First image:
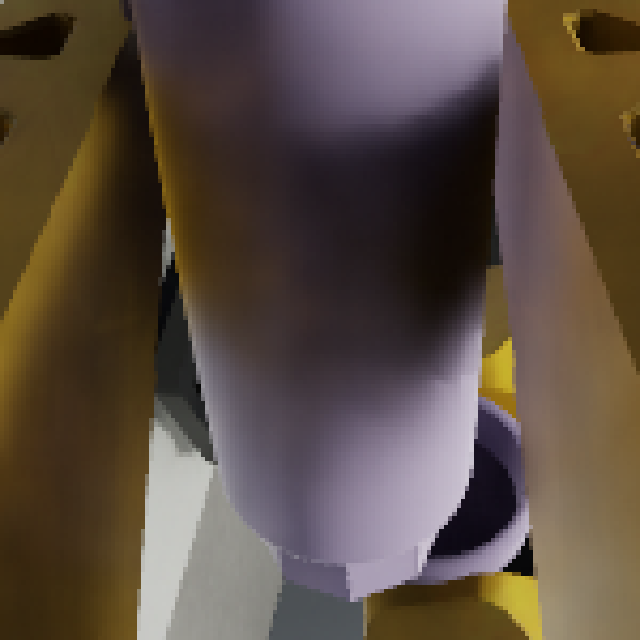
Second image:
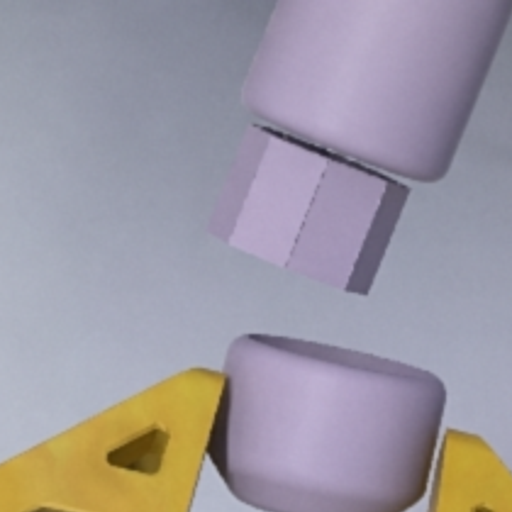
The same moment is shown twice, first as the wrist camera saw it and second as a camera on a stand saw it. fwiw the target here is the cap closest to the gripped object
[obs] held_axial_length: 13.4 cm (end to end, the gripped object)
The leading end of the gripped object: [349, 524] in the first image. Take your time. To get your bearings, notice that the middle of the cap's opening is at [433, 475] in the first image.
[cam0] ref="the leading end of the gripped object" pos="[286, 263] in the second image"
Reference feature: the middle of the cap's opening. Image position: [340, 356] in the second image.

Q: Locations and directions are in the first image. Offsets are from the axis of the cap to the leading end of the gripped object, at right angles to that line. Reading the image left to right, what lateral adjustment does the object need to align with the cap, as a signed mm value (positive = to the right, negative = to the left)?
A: +7.9 mm
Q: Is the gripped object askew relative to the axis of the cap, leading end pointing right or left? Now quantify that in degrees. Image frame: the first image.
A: 0°
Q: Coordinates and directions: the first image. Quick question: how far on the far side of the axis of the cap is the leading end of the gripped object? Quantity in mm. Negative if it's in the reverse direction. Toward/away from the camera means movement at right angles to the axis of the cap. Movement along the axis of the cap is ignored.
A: -7.4
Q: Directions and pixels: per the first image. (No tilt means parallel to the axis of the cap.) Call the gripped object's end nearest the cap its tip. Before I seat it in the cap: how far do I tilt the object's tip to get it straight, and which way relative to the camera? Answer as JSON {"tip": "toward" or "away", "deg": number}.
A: {"tip": "away", "deg": 10}
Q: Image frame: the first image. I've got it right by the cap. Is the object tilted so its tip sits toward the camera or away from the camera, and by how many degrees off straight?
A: Tip toward the camera, 10°
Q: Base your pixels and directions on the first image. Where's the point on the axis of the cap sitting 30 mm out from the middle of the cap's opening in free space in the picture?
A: [443, 377]
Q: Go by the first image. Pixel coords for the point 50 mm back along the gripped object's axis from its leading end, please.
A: [331, 231]
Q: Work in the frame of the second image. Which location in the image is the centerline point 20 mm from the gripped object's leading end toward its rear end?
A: [364, 72]
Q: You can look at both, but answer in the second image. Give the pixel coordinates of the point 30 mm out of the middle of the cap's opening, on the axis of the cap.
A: [408, 50]
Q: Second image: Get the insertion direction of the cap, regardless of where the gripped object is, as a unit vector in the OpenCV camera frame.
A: [-0.21, 0.97, 0.12]
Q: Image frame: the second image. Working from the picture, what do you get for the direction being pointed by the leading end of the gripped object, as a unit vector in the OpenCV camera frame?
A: [-0.37, 0.92, 0.12]
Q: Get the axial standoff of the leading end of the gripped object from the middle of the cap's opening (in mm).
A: 7.0 mm
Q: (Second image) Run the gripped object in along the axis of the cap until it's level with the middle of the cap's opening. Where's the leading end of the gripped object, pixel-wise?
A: [270, 334]
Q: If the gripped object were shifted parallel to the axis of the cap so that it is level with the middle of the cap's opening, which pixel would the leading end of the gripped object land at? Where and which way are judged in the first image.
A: [351, 541]
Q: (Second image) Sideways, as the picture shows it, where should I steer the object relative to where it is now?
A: Further right
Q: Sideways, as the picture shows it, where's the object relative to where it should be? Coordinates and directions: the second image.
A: Too far left
